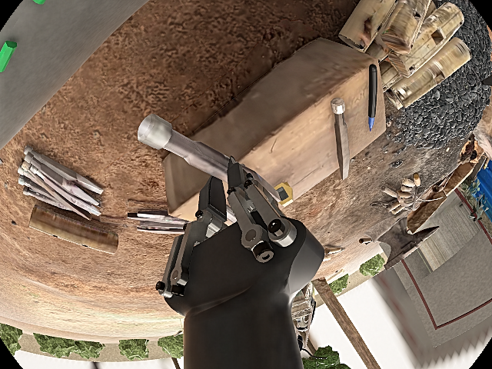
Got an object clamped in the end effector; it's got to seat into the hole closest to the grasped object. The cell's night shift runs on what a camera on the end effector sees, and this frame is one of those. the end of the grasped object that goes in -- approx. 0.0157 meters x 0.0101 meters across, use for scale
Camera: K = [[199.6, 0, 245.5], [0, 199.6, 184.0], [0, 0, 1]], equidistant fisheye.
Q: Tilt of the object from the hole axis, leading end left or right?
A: right
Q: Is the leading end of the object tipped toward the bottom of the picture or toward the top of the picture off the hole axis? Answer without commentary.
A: down
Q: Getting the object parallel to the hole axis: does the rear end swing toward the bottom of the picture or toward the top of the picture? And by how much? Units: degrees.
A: 6° down
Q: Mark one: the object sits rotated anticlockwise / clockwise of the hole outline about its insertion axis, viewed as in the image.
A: clockwise
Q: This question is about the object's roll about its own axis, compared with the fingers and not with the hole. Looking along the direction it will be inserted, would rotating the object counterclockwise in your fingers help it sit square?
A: Yes
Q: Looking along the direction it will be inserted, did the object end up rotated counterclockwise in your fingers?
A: No
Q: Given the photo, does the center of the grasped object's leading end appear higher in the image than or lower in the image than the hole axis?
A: lower
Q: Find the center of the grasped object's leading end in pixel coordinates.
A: (278, 197)
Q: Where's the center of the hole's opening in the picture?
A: (282, 193)
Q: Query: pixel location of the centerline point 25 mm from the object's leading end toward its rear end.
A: (271, 193)
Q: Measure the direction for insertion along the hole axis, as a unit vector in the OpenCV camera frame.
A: [0.27, 0.17, 0.95]
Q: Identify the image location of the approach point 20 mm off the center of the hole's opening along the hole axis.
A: (280, 191)
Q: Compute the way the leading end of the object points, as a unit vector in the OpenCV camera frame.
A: [0.51, 0.26, 0.82]
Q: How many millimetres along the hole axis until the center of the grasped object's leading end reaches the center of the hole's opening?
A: Can't tell exactly when looking along the axis: probably 12 to 43 mm. A side view would settle it.
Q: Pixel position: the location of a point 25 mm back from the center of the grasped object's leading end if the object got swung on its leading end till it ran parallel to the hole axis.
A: (276, 195)
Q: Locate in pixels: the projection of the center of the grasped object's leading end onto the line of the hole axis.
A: (280, 191)
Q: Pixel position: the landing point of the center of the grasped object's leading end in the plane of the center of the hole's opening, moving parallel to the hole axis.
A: (279, 198)
